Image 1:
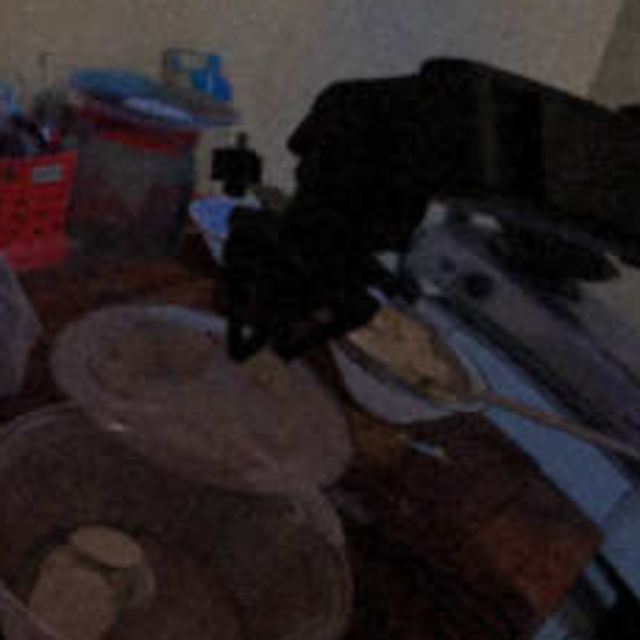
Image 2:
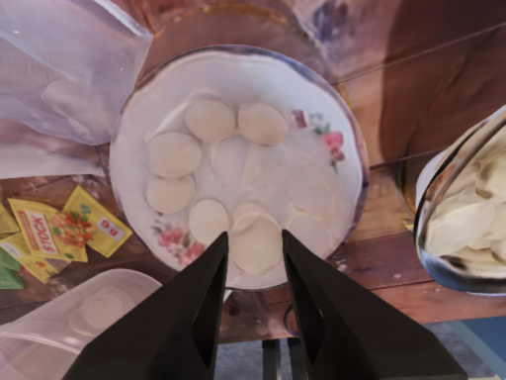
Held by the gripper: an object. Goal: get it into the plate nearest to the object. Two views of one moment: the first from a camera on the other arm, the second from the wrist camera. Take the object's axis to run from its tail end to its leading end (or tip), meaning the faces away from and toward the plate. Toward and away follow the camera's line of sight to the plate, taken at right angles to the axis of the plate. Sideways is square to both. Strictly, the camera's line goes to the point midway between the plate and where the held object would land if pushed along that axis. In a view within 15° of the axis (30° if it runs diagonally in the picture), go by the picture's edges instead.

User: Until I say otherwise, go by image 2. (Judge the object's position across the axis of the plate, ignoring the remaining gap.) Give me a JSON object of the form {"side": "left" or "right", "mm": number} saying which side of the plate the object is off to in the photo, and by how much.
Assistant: {"side": "right", "mm": 22.5}

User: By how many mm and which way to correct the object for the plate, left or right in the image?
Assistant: 22.5 mm left

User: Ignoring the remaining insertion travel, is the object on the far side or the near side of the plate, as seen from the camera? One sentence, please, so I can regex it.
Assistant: It is on the far side.

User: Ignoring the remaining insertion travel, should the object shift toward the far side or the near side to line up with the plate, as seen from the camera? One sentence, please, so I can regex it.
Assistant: It should shift toward the near side.

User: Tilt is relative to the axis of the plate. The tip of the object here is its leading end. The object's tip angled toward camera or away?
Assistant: toward

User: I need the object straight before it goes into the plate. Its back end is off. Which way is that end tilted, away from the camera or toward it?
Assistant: Away from the camera.
